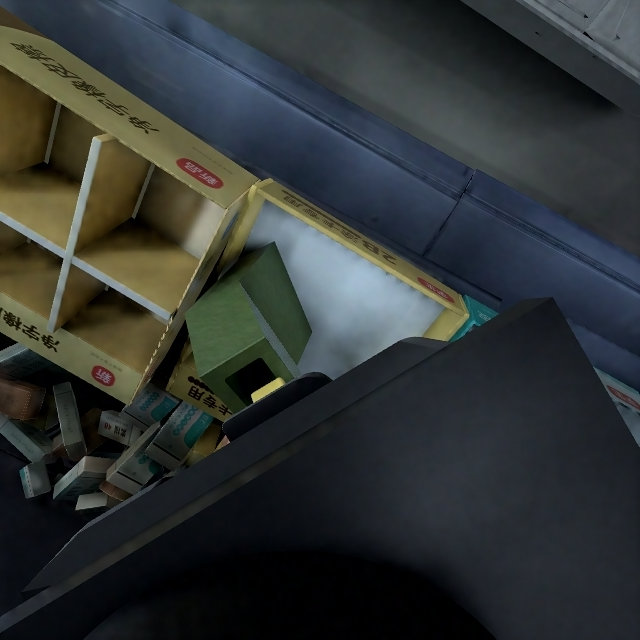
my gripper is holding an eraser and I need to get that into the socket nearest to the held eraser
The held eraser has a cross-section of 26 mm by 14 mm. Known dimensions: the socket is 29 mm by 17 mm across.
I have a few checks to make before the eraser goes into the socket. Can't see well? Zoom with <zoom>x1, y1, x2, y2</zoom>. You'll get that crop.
<zoom>200, 310, 370, 480</zoom>
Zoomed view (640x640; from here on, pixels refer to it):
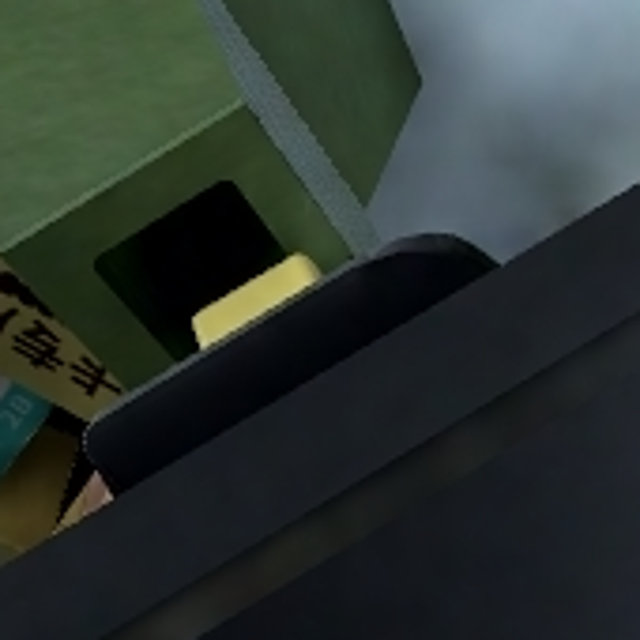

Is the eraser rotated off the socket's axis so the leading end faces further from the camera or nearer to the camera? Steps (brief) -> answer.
Leading end at (295, 342)
10 mm back along its center line: (324, 410)
If it were straight, that would be at (322, 405)
The difference has a component of 5.1 px further from the camera
At about 6.5 px/mm, that's 5.1 / 6.5 = 0.8 mm
Its rear end leans asin(0.8 / 10) = 5° that way, so its leading end points nearer to the camera
=> nearer

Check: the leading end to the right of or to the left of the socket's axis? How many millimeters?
right, 5.4 mm

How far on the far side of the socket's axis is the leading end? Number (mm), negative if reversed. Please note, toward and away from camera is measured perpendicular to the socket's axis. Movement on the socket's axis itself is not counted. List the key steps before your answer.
Leading end at (295, 342), socket at (224, 300)
Gap along the axis ≈ 4.4 mm
Pushed straight in, it lands at (284, 316)
Its miss has a component of 39.1 px further from the camera
Scale that way ≈ 6.58 px/mm
Offset = 39.1 / 6.58 = 5.9 mm
=> 5.9
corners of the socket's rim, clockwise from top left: (87, 262), (228, 175), (347, 333), (220, 412)
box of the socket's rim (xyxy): [87, 175, 347, 412]
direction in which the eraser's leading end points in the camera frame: [-0.37, -0.58, 0.73]
